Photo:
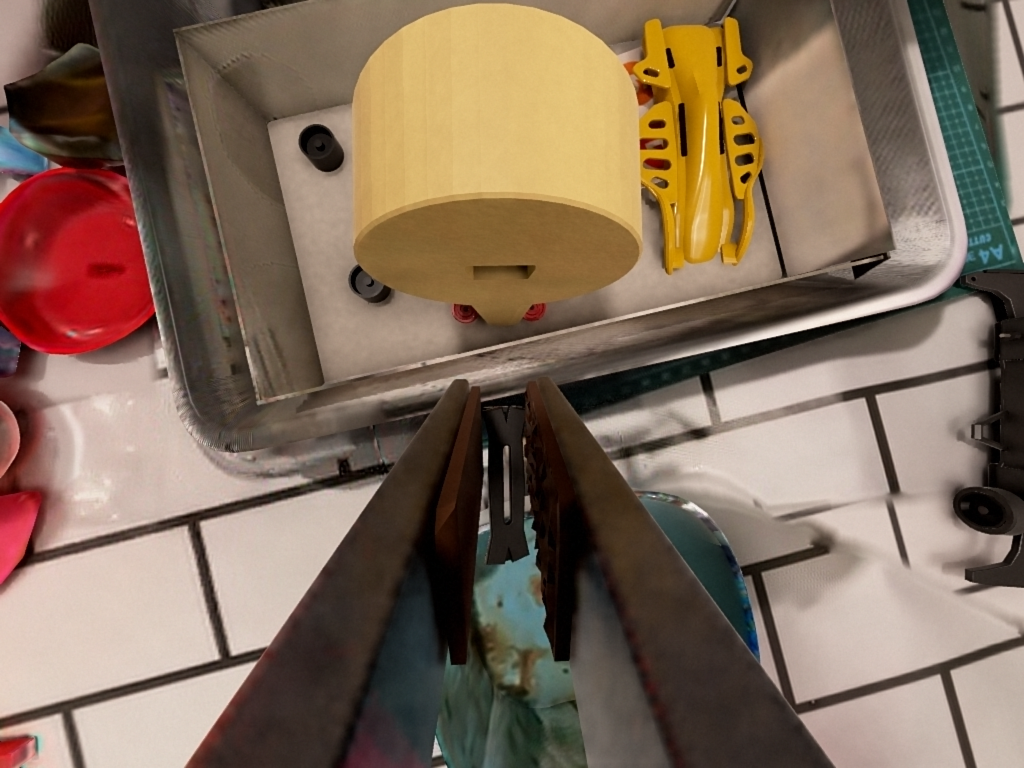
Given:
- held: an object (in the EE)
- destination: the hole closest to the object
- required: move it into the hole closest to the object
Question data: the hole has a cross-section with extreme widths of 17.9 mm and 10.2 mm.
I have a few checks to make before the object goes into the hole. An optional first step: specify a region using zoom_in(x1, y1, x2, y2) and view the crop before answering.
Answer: zoom_in(210, 120, 670, 580)
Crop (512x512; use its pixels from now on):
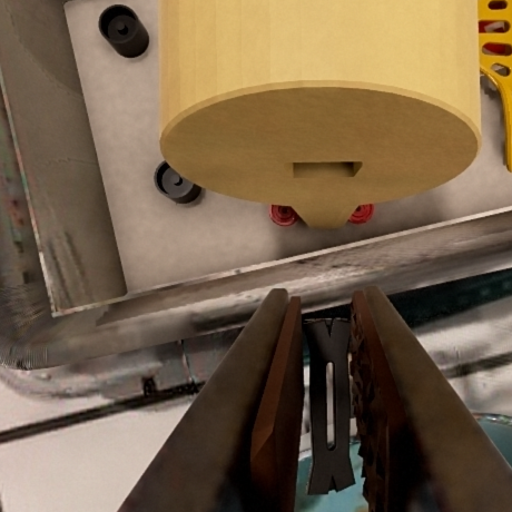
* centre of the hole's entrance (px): (323, 170)
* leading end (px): (326, 317)
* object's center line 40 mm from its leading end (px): (329, 489)
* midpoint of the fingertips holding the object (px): (326, 343)
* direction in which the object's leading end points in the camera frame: [-0.02, -1.00, 0.00]
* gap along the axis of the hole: 34.6 mm
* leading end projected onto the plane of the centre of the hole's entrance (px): (323, 170)
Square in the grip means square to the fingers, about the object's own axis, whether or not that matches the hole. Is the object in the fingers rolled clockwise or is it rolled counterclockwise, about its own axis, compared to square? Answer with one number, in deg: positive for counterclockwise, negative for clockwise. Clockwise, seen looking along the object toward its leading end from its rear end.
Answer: -21
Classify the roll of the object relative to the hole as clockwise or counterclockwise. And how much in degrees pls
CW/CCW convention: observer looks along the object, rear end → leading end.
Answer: clockwise, 22 degrees
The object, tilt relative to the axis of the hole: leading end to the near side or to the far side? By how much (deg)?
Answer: near side, 1 degree
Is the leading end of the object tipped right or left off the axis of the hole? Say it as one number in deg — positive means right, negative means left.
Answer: 0
